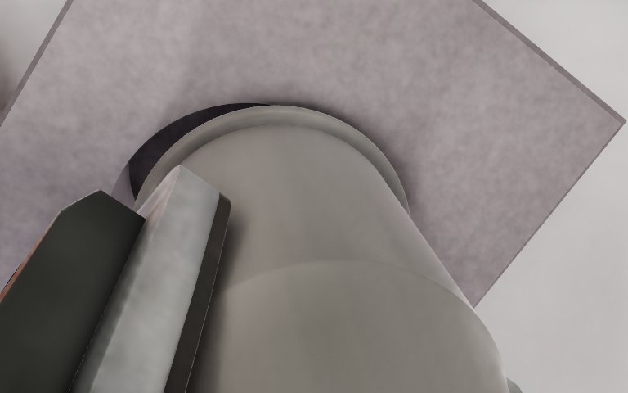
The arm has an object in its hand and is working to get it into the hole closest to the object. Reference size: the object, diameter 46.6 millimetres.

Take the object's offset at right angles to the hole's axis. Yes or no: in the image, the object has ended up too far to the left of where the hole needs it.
No
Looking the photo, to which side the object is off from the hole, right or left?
Right
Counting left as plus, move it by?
4.3 mm
